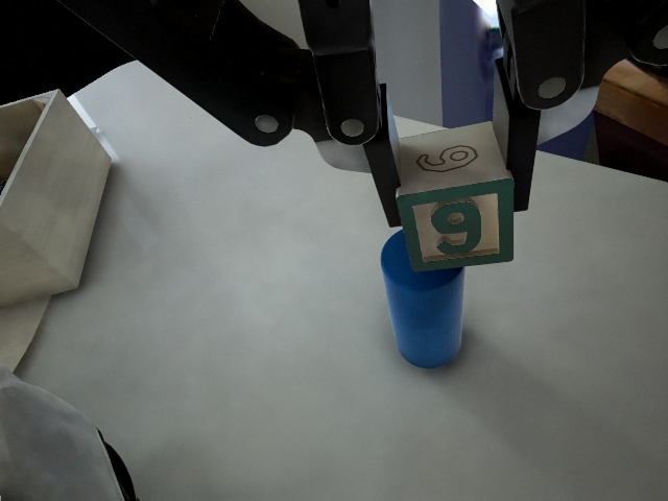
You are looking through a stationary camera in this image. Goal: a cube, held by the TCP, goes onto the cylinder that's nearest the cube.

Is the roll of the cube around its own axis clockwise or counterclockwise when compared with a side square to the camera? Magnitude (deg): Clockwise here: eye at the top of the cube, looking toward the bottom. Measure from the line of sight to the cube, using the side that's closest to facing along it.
Counterclockwise, 1 deg

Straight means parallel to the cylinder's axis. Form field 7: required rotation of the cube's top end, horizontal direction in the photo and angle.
Right, 5°

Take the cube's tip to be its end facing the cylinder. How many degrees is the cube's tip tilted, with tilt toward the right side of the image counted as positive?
5°

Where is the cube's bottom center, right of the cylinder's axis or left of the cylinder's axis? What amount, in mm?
Right, 11.4 mm

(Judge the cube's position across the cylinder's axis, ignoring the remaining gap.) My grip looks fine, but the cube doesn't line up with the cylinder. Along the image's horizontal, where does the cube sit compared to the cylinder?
To the right of it.

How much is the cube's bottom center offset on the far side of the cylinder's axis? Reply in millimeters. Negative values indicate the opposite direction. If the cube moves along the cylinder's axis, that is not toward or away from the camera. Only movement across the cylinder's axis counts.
3.2

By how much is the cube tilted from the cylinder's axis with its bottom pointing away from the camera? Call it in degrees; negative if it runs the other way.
-6

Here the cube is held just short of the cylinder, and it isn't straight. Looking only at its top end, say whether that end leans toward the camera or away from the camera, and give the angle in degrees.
Away from the camera, 6°
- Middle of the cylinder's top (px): [421, 253]
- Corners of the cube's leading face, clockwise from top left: [410, 211], [496, 199], [513, 261], [412, 272]
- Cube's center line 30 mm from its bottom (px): [448, 156]
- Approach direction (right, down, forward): [0.20, 0.63, 0.75]
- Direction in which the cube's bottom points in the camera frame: [0.27, 0.71, 0.66]
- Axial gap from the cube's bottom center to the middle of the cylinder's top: 6.1 mm
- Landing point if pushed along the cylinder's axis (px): [456, 245]
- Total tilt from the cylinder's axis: 8 deg
